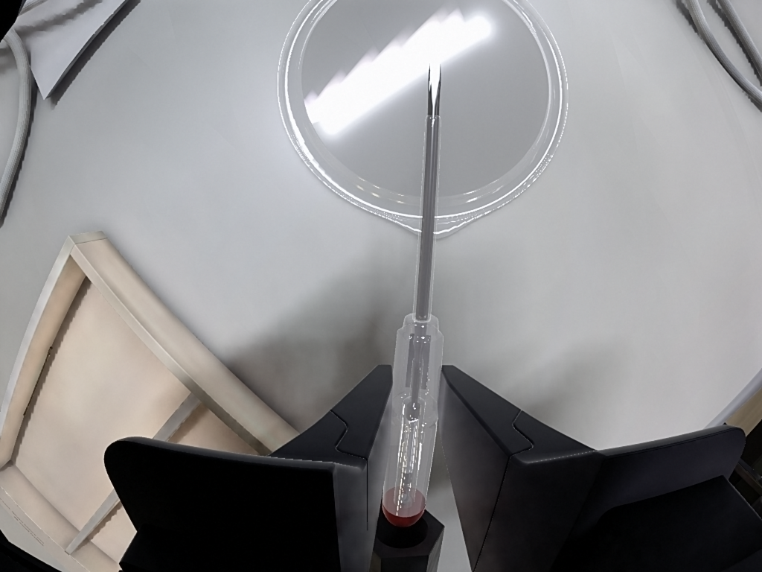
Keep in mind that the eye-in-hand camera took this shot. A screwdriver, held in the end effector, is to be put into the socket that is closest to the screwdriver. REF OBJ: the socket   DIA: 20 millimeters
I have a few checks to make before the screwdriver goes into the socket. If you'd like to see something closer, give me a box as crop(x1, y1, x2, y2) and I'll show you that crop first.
crop(270, 350, 490, 570)
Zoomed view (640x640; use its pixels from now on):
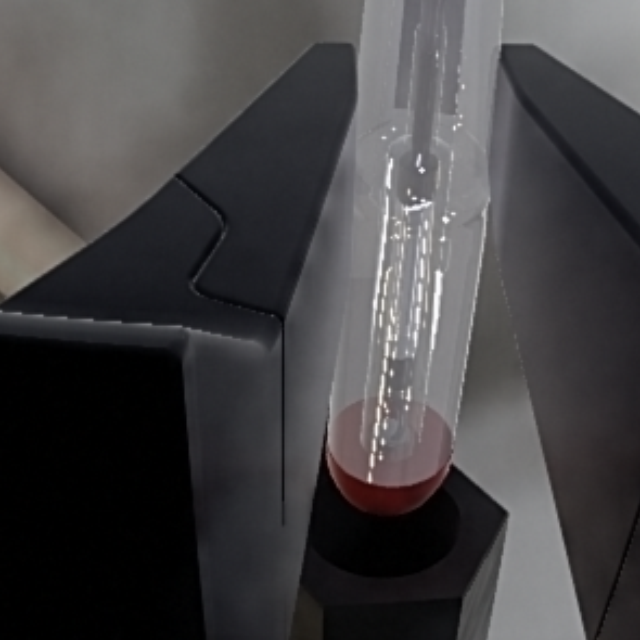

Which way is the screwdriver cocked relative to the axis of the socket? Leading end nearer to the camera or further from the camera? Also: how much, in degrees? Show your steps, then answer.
Leading end at x=385, y=482
50 mm back along its center line: x=418, y=168
If it were straight, that would be at x=405, y=144
The difference has a component of 21.5 px nearer to the camera
At about 4.9 px/mm, that's 21.5 / 4.9 = 4.4 mm
Its tail end leans asin(4.4 / 50) = 5° that way, so its leading end points further from the camera
Answer: Further, 5°

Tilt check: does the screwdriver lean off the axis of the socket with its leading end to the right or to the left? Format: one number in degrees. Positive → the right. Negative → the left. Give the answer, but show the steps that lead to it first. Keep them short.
Leading end at x=385, y=482
50 mm back along its center line: x=418, y=168
If it were straight, that would be at x=405, y=144
The difference has a component of 14.5 px to the right
At about 9.97 px/mm, that's 14.5 / 9.97 = 1.5 mm
Its tail end leans asin(1.5 / 50) = 2° that way, so its leading end points to the left
Answer: -2

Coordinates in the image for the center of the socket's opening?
x=382, y=520

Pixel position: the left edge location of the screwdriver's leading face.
x=335, y=478

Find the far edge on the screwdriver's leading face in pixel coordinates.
x=387, y=446

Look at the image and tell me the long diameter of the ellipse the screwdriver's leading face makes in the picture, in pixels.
101 px

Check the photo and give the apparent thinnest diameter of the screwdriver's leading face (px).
74 px

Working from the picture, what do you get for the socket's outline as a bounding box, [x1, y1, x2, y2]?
[302, 466, 460, 578]

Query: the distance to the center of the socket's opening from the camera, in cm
15.3 cm

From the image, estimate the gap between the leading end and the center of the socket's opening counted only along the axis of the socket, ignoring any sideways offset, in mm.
6.9 mm

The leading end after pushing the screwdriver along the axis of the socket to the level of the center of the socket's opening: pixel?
x=383, y=517
